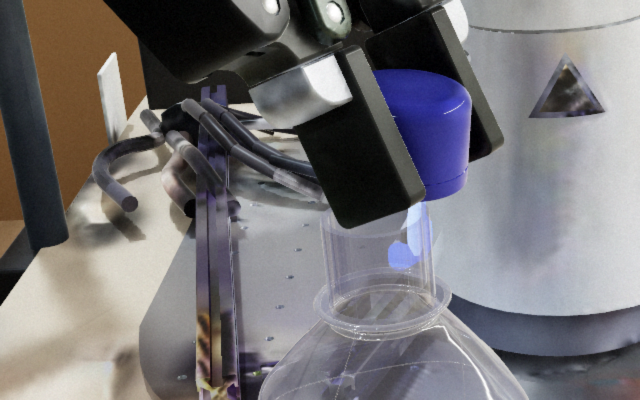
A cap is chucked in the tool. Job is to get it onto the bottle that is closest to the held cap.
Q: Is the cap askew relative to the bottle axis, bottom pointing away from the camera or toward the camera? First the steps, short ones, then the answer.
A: Bottom at [400, 175]
20 mm back along its center line: [404, 95]
If it were straight, that would be at [393, 94]
The difference has a component of 1.3 px toward the camera
At about 1.31 px/mm, that's 1.3 / 1.31 = 1.0 mm
Its rear end leans asin(1.0 / 20) = 3° that way, so its bottom points away from the camera
Final answer: Away

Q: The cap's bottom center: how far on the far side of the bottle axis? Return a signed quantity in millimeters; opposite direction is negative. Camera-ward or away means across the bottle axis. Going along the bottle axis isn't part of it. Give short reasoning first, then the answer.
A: Bottom at [400, 175], bottle at [374, 215]
Gap along the axis ≈ 4.8 mm
Pushed straight on, it lands at [402, 194]
Its miss has a component of 18.7 px away from the camera
Scale that way ≈ 1.62 px/mm
Offset = 18.7 / 1.62 = 11.5 mm
Final answer: 11.5

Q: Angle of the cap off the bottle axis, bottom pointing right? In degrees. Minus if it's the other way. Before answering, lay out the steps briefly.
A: Bottom at [400, 175]
20 mm back along its center line: [404, 95]
If it were straight, that would be at [393, 94]
The difference has a component of 11.2 px right
At about 4.37 px/mm, that's 11.2 / 4.37 = 2.6 mm
Its rear end leans asin(2.6 / 20) = 7° that way, so its bottom points left
Final answer: -7
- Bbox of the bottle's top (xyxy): [319, 194, 430, 238]
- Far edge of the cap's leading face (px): [397, 149]
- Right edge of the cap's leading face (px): [466, 177]
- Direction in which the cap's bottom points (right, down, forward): [-0.03, 0.91, 0.42]
